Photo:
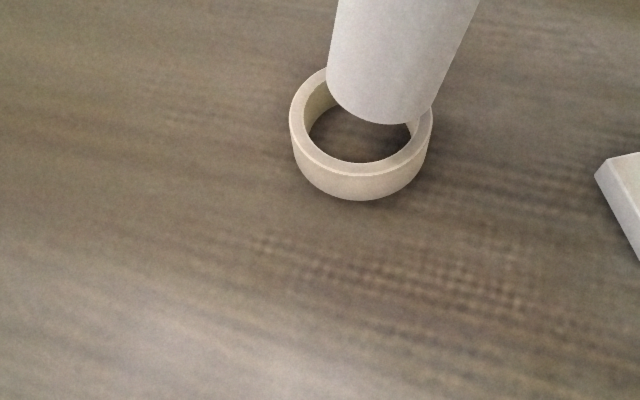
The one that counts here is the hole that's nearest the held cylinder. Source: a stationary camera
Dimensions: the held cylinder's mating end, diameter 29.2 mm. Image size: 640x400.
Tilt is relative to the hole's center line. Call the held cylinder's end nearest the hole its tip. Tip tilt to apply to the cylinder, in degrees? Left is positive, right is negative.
-9°
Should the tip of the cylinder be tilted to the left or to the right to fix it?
The tip should be tilted to the right.
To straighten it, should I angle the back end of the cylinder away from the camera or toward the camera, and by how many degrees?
Toward the camera, 4 degrees
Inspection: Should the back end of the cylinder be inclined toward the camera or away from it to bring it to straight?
The back end should be inclined 4° toward the camera.
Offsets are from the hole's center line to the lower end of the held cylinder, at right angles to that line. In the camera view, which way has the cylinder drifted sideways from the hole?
To the right
